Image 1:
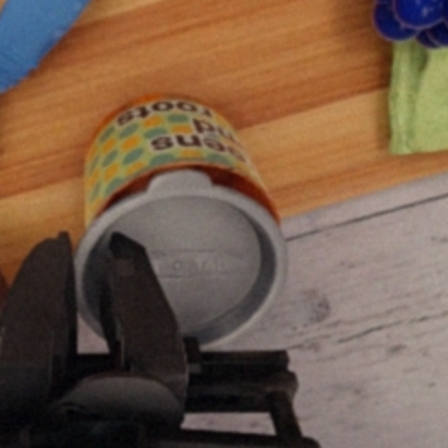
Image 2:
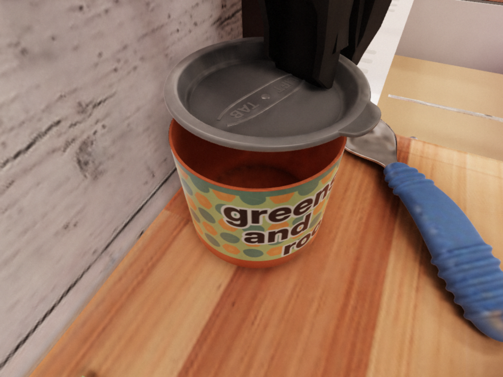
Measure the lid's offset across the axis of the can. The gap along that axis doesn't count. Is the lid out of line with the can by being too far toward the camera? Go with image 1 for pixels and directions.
Yes
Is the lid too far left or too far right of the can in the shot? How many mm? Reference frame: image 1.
Left, 3.5 mm
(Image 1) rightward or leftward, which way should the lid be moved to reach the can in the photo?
rightward
